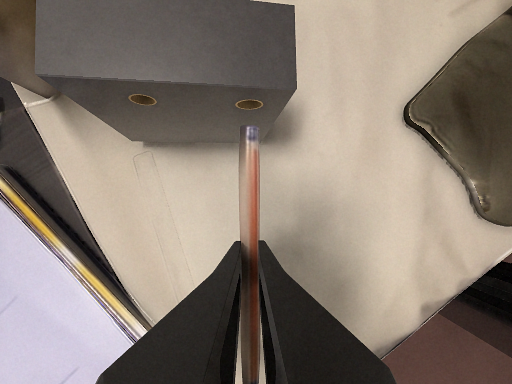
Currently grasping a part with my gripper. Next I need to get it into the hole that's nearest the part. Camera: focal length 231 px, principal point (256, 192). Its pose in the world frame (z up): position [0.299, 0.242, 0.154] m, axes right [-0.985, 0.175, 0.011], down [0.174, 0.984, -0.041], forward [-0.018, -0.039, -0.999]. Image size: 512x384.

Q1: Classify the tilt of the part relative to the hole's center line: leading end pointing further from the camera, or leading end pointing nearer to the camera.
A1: nearer
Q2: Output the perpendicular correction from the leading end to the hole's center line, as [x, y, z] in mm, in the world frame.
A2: [-0.2, 0.0, 0.6]
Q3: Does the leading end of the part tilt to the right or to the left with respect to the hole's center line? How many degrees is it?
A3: right, 1°
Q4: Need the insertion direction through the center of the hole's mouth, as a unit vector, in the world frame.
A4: [-0.15, -0.99, 0.00]
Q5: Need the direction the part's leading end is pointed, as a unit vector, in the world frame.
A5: [-0.17, -0.98, 0.09]
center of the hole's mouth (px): (249, 104)
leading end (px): (249, 126)
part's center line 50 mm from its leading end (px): (249, 229)
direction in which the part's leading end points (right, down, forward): [0.00, -1.00, -0.05]
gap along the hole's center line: 10.5 mm
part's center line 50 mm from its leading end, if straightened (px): (251, 231)
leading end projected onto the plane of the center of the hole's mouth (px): (249, 105)
